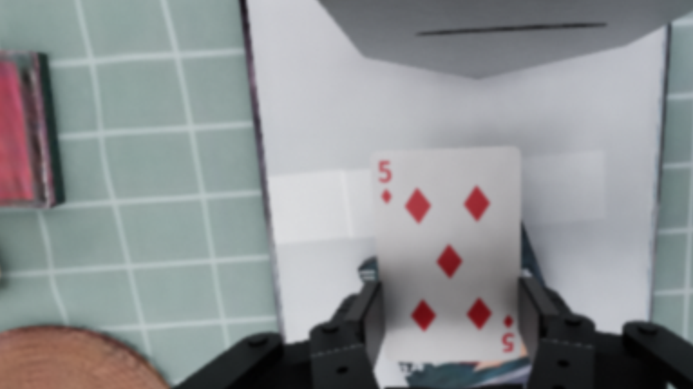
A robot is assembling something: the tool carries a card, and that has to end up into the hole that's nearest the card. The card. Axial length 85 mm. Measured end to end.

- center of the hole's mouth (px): (511, 28)
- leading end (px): (445, 148)
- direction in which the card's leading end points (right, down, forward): [-0.03, -0.98, -0.18]
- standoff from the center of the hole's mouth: 34.6 mm
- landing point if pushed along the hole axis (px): (440, 48)
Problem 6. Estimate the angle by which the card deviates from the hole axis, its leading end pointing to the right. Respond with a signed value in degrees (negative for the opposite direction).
1
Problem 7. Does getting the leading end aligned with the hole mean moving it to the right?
yes
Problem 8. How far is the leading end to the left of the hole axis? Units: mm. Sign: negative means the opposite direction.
23.1
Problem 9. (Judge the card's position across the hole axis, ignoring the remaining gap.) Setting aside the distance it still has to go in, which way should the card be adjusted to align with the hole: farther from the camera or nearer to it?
Nearer
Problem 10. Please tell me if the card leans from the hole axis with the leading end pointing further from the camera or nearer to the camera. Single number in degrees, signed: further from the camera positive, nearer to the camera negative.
-1
